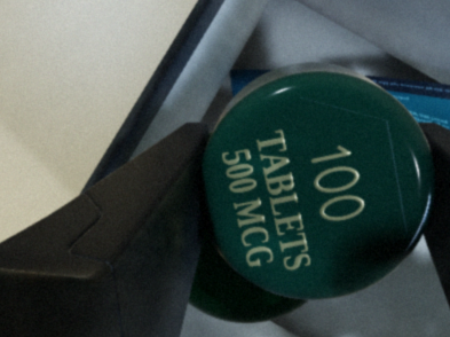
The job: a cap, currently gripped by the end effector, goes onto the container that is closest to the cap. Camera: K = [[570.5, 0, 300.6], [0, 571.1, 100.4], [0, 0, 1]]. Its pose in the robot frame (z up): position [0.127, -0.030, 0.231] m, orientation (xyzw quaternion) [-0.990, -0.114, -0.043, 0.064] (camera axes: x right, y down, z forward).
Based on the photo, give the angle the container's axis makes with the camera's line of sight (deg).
6°

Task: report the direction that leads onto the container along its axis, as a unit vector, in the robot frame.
[0.00, 0.00, -1.00]

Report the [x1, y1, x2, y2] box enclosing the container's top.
[177, 160, 323, 308]

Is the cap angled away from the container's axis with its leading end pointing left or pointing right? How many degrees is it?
right, 2°

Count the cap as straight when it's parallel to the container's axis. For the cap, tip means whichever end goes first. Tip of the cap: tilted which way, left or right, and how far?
2° to the right

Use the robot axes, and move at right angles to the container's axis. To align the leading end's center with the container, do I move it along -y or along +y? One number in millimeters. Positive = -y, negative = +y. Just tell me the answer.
17

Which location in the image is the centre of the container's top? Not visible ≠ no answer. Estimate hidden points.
(251, 233)

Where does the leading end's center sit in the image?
(311, 162)

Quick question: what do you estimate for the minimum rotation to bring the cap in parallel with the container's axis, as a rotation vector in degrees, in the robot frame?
[-17, -2, 0]

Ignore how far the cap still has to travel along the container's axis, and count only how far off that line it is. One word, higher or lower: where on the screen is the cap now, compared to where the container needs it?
higher

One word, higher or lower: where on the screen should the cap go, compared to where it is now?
lower

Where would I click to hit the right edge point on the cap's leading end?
(411, 163)

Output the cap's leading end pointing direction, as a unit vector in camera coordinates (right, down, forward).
[-0.06, -0.18, 0.98]

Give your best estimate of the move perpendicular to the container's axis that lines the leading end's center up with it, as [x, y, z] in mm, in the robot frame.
[-7.7, -17.0, 0.0]

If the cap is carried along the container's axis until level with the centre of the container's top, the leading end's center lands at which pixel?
(303, 163)

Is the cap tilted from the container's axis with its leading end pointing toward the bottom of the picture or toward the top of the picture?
up

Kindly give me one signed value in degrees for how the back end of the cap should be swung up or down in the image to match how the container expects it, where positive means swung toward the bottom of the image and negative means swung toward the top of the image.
-17°

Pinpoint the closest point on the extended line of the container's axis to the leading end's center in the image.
(252, 241)
